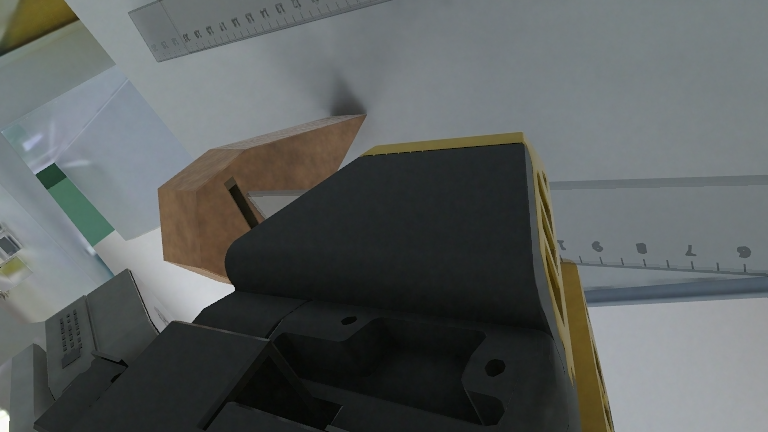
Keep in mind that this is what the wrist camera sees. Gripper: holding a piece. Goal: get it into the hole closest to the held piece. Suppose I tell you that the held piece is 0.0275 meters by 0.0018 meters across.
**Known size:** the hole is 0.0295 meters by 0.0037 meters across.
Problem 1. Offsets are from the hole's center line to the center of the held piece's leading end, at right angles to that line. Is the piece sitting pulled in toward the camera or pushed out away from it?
Pushed out away from the camera, 6.3 mm.
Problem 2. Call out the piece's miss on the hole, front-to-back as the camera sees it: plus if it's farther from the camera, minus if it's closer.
+6.3 mm
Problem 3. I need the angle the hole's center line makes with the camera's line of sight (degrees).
39
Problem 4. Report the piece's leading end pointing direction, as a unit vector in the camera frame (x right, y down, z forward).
[-0.79, -0.01, 0.61]
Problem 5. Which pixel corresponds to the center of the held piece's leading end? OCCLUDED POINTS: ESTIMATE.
(267, 220)
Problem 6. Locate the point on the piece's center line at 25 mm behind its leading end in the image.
(317, 221)
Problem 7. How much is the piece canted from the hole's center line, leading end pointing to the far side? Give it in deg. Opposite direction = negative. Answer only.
0
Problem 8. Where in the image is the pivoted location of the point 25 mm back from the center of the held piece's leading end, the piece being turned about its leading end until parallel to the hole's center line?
(316, 226)
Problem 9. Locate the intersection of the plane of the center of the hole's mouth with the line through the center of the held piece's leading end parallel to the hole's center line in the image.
(266, 220)
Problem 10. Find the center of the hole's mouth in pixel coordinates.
(251, 221)
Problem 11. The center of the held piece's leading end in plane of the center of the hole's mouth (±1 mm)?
yes
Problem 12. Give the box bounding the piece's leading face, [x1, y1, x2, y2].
[244, 191, 288, 248]
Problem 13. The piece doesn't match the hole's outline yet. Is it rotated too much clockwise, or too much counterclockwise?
It's rotated too much counterclockwise.
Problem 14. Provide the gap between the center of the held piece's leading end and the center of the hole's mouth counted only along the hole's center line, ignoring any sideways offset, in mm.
0.6
